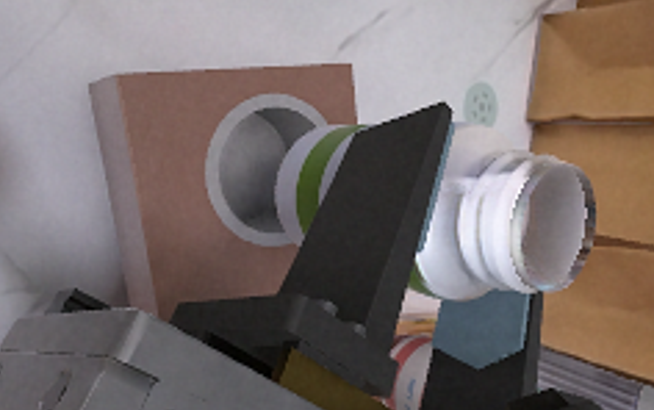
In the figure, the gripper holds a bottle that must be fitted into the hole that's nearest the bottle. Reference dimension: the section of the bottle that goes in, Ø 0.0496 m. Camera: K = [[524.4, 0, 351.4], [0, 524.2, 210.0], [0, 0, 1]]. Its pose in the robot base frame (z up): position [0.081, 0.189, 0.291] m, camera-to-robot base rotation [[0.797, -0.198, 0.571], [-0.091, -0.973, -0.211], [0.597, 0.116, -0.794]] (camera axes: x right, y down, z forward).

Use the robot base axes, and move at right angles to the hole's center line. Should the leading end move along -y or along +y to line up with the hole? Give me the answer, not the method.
+y

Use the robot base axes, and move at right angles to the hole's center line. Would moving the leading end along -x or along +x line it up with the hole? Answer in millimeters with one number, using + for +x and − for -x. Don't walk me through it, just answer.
-6.8

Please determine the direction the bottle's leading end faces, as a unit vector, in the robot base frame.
[0.01, 0.00, -1.00]

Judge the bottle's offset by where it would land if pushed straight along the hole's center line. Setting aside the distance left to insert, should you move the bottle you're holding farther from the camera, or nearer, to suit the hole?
Nearer

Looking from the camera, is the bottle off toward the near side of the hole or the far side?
Far side

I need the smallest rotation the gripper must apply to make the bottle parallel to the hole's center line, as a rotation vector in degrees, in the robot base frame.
[0, 1, 0]

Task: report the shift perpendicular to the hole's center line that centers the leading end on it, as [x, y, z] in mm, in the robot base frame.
[-6.8, 7.2, 0.0]

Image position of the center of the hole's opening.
[278, 171]

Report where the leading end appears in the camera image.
[329, 190]

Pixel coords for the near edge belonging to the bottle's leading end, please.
[273, 183]

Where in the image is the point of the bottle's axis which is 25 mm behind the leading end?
[370, 197]

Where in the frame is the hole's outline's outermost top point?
[286, 108]

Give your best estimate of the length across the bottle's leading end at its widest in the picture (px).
126

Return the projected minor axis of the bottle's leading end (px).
104

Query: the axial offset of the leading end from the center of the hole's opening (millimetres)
25.5

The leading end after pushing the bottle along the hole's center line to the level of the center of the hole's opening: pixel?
[295, 185]
